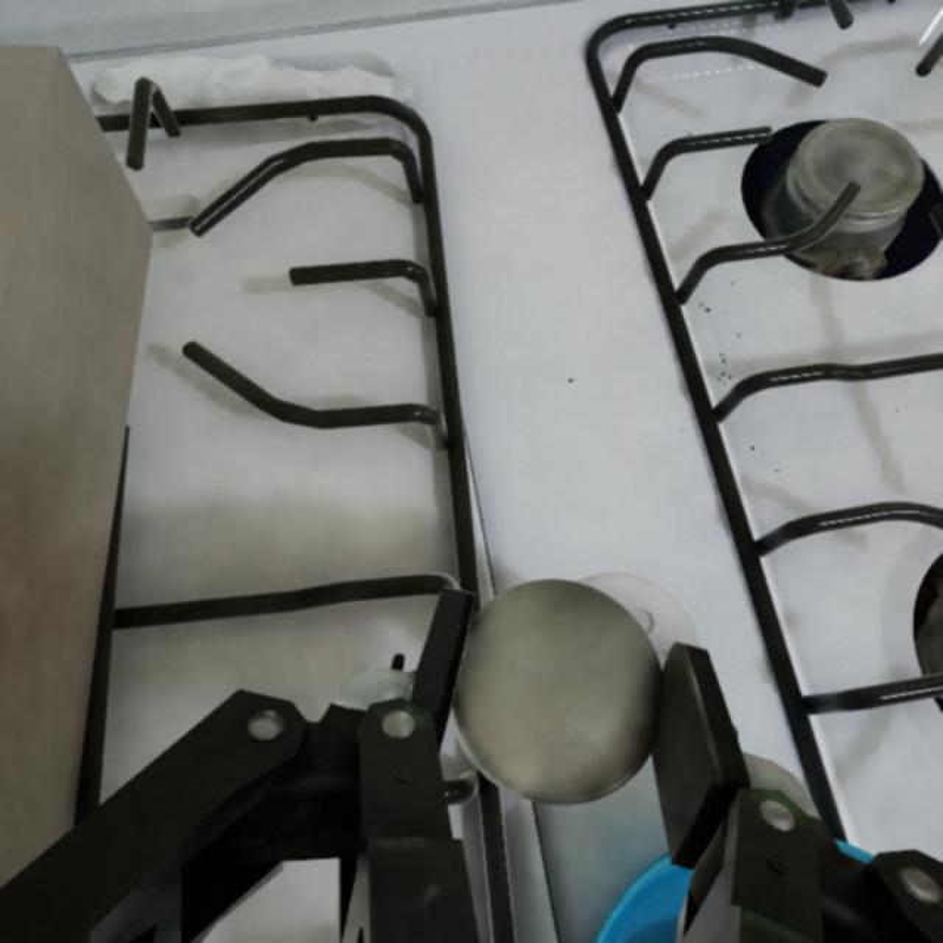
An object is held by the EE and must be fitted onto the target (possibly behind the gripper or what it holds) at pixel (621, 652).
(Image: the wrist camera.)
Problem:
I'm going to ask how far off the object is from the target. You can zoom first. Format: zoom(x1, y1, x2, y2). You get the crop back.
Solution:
zoom(340, 450, 810, 920)
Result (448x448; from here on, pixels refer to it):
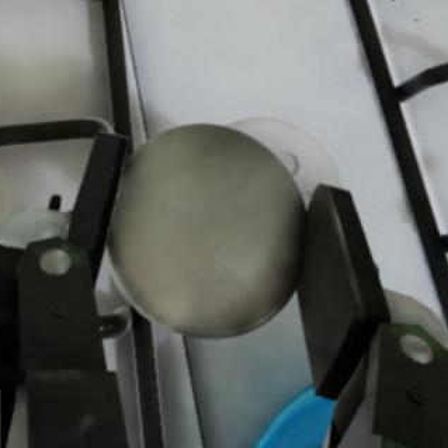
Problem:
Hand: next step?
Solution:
Tilt the object's rear end 5° left and 3° down in the image, pivoting on its leading end. Shift the object 18 mm right and 9 mm up in the image. Then push it straight on.
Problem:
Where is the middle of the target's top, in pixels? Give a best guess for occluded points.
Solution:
(268, 193)
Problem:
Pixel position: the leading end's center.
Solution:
(197, 230)
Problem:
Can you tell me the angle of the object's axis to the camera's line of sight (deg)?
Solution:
12°
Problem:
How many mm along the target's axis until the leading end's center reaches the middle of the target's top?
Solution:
Unclear when looking along the axis: probably 0 to 14 mm. A look from the side would help.
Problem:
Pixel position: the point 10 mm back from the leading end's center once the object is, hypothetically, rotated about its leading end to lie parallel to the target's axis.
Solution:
(201, 228)
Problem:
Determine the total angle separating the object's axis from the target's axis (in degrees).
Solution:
6°
